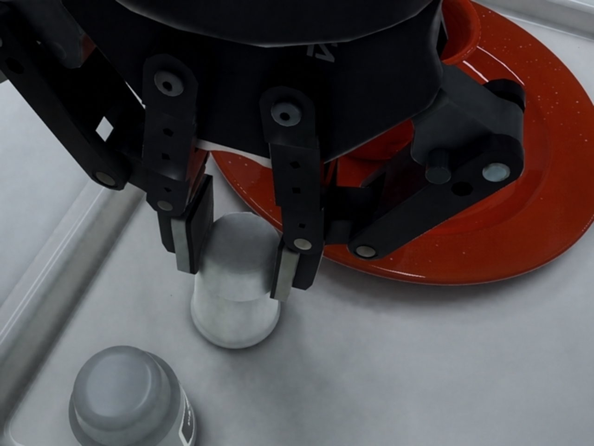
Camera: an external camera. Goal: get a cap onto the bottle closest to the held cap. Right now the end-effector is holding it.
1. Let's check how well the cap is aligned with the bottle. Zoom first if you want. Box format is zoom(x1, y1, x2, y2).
zoom(120, 170, 310, 360)
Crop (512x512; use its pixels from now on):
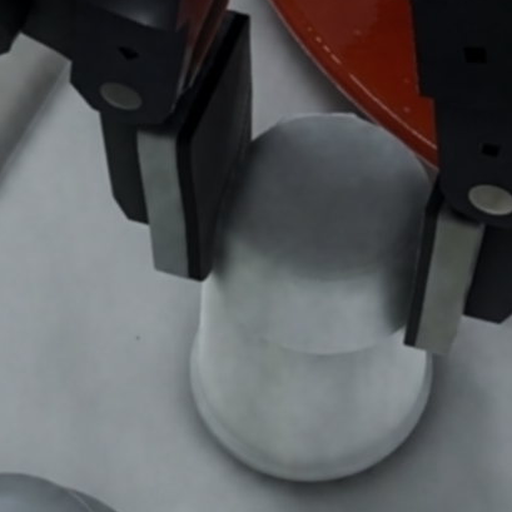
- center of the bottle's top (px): [322, 180]
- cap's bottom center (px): [325, 250]
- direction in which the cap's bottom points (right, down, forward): [-0.12, 0.56, 0.82]
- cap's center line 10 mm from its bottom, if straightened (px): [327, 214]
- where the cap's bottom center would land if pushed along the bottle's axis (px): [324, 265]

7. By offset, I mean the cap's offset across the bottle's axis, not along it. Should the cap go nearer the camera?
No

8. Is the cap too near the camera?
Yes
